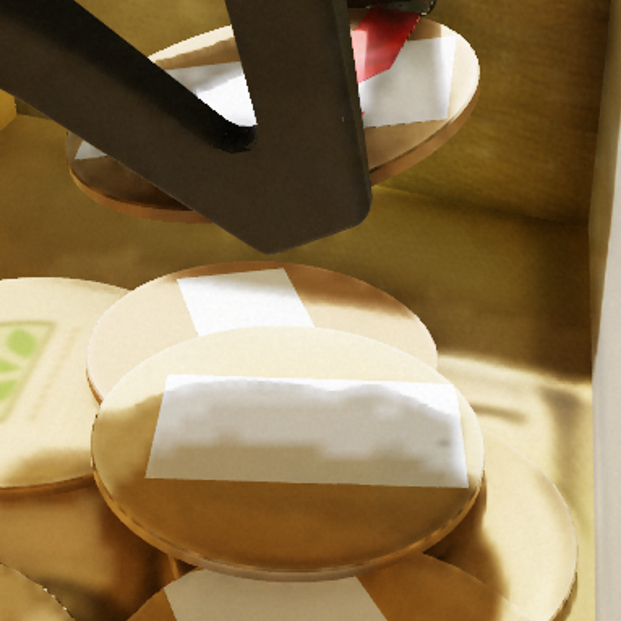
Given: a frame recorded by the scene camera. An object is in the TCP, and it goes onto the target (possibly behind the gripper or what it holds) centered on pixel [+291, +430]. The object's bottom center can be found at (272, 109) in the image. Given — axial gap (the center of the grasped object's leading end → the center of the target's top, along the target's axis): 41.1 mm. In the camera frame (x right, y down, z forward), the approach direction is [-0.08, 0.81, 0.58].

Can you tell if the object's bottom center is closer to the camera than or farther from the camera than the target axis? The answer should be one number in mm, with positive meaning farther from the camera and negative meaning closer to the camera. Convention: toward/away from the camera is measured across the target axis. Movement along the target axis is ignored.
17

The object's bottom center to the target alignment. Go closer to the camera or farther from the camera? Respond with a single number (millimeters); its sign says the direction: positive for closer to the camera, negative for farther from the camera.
17

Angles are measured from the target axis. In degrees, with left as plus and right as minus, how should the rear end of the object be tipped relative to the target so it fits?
-14°

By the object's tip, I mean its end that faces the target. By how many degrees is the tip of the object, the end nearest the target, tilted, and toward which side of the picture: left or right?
14° to the right

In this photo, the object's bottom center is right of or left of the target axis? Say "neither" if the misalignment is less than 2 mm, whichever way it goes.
left

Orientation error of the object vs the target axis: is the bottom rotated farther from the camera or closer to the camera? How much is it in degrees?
3° farther
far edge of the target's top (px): (293, 322)
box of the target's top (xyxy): [90, 322, 486, 569]
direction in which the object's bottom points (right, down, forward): [0.17, 0.77, 0.62]
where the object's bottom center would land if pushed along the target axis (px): (265, 361)
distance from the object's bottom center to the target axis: 18 mm
